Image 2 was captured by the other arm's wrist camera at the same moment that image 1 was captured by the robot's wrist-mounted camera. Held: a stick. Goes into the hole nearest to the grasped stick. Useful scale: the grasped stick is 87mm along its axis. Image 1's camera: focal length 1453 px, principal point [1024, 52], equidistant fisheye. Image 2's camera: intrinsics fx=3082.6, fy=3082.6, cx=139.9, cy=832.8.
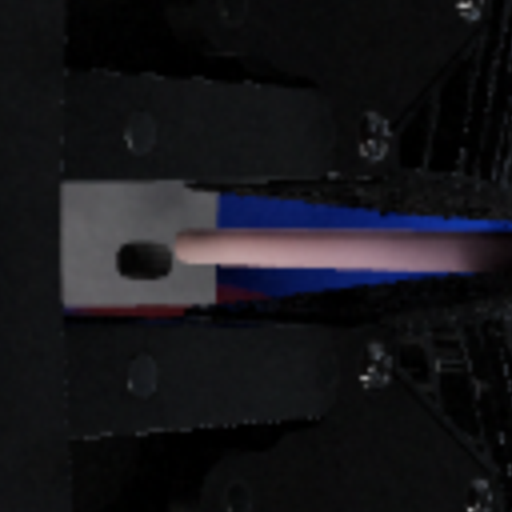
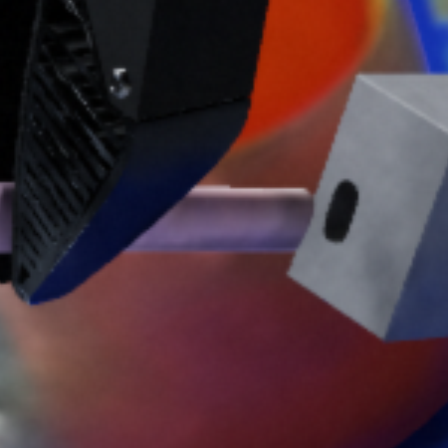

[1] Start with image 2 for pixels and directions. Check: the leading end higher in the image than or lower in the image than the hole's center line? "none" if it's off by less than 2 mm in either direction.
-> none

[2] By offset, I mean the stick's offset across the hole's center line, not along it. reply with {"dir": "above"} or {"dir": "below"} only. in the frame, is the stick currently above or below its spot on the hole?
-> {"dir": "below"}

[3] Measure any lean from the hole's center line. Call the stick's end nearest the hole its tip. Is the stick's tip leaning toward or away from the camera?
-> It's leaning away from the camera.

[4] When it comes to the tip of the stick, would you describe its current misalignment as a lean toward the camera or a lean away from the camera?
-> Away

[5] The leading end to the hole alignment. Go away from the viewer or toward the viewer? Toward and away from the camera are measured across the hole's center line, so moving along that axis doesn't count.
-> away

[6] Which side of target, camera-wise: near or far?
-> Near.
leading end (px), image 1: [196, 245]
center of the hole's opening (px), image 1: [144, 260]
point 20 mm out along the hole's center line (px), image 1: [217, 267]
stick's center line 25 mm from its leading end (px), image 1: [290, 248]
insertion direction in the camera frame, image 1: [-0.96, 0.03, 0.29]
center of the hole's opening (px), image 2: [341, 212]
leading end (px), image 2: [302, 220]
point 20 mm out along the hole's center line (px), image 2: [271, 215]
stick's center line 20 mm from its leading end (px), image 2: [235, 220]
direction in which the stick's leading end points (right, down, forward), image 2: [0.67, -0.14, 0.73]
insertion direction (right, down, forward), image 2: [0.71, -0.17, 0.69]
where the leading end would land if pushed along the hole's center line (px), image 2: [353, 218]
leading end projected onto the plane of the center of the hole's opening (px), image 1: [143, 241]

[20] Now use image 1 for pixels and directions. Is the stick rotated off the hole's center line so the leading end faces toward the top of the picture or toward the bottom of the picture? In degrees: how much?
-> 1.5 degrees down
